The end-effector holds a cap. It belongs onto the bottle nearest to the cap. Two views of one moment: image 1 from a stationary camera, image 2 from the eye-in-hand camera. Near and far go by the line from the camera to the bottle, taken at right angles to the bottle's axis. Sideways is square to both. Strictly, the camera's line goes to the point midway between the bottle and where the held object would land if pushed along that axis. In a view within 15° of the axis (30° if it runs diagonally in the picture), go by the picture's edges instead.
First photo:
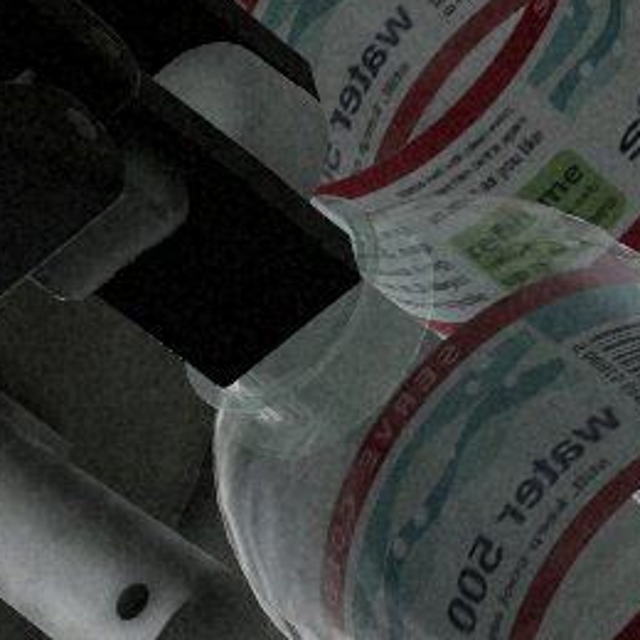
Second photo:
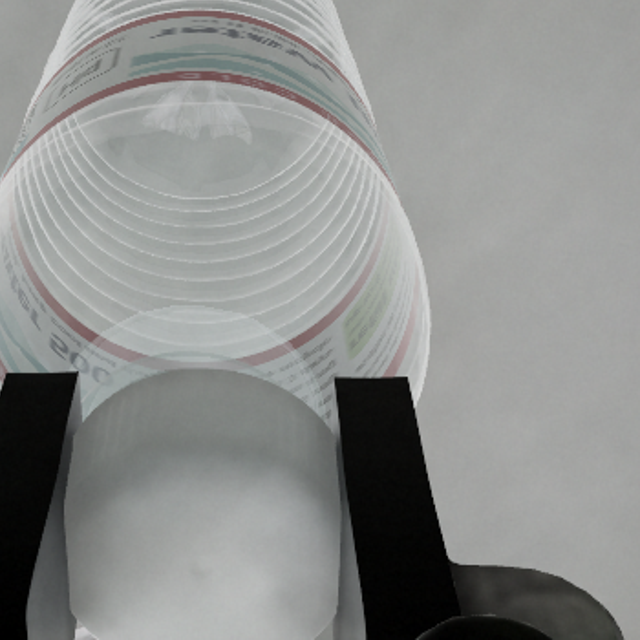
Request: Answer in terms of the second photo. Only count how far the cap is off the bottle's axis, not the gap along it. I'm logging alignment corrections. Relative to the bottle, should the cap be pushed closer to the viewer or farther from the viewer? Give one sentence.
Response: It should be pushed farther from the viewer.

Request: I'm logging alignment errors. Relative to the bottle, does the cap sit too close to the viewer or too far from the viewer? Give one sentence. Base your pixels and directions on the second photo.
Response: It sits too close to the viewer.

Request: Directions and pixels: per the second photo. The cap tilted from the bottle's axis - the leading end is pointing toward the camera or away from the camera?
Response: toward

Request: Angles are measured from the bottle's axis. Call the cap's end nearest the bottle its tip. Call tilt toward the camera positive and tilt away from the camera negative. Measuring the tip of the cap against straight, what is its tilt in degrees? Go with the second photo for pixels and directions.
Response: +2°

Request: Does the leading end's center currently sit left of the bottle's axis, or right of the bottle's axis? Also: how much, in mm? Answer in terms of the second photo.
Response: 1.7 mm right

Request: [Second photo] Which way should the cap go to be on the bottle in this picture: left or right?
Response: left

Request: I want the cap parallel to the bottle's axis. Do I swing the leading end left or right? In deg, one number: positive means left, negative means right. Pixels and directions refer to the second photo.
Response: 1
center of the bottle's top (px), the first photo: x=276, y=299
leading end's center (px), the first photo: x=236, y=193
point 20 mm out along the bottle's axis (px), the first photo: x=161, y=209
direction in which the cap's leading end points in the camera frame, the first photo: [0.68, 0.49, 0.54]
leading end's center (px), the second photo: x=204, y=492
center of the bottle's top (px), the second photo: x=188, y=471
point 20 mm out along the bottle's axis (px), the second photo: x=185, y=583
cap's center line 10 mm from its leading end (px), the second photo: x=202, y=558
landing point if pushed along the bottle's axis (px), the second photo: x=204, y=406
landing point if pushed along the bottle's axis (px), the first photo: x=332, y=269

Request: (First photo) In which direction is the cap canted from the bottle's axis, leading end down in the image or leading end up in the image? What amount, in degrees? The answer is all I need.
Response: 2° up

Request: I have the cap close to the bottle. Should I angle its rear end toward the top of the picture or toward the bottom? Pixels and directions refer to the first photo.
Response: Top
